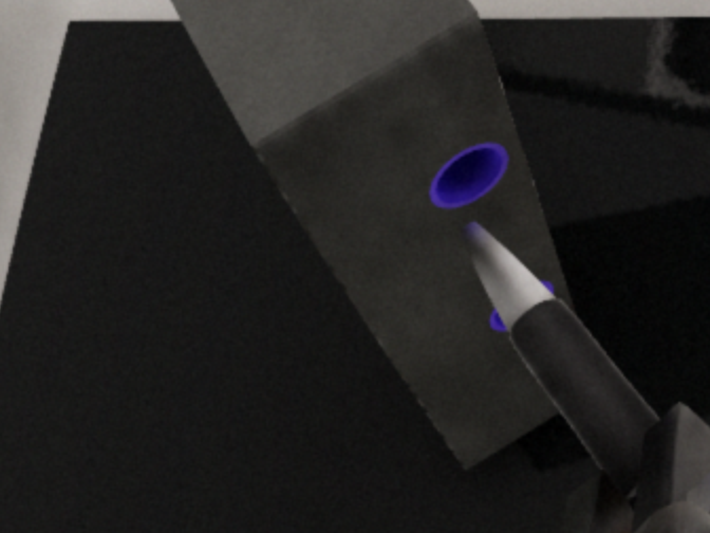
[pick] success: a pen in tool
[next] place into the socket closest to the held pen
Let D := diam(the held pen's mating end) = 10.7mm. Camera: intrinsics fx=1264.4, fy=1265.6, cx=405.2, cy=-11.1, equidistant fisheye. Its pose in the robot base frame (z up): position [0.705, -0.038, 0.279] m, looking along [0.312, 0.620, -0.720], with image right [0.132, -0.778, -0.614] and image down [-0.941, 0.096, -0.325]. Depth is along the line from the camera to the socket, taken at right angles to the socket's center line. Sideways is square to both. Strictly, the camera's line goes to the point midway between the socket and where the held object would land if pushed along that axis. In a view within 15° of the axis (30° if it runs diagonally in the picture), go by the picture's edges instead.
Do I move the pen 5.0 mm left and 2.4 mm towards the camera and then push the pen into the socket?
Not yet. That move goes the wrong way. Swing the pen's back end 6 degrees towards the camera, pivoting on its leading end. Move the pen 5.0 mm right and 2.4 mm towards the camera. Then push it straight in.
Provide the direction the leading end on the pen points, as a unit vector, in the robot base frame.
[0.71, 0.70, 0.11]
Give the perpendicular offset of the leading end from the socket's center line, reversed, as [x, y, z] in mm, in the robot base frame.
[3.9, -3.9, 0.5]
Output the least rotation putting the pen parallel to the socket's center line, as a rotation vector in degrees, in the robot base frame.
[-4, 4, 1]
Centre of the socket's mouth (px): (469, 176)
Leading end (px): (468, 228)
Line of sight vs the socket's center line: 57 degrees
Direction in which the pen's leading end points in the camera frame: [-0.51, -0.63, 0.58]
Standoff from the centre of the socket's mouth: 6.6 mm
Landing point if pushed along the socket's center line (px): (448, 200)
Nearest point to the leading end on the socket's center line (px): (489, 204)
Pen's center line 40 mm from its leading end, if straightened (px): (602, 420)
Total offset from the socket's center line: 5.6 mm
